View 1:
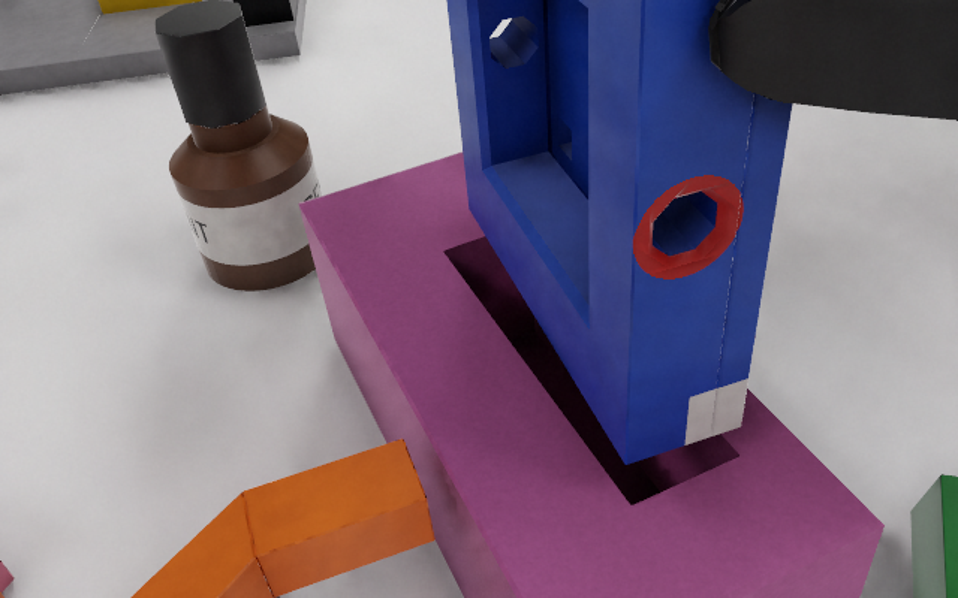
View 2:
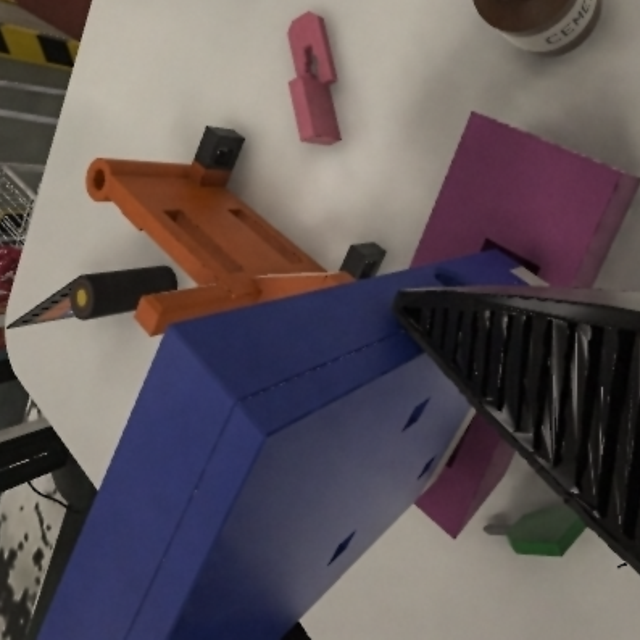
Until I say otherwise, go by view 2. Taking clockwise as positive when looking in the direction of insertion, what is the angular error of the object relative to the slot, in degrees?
6°

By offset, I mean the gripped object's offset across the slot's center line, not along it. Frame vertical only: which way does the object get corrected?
Toward the top

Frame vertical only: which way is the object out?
Toward the bottom

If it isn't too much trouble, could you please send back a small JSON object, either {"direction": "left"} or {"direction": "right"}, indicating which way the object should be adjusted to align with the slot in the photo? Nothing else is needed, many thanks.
{"direction": "left"}
